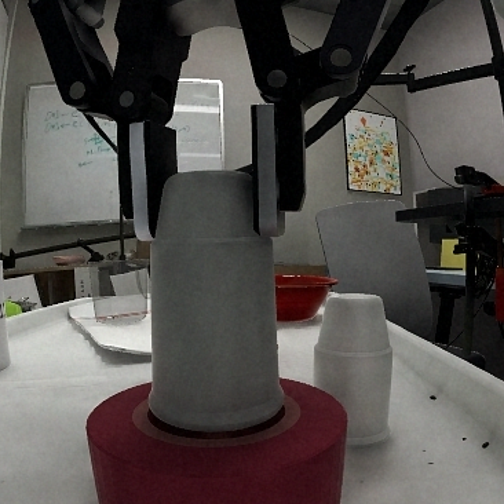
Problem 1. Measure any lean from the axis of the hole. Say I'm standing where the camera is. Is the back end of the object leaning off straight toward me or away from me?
Toward
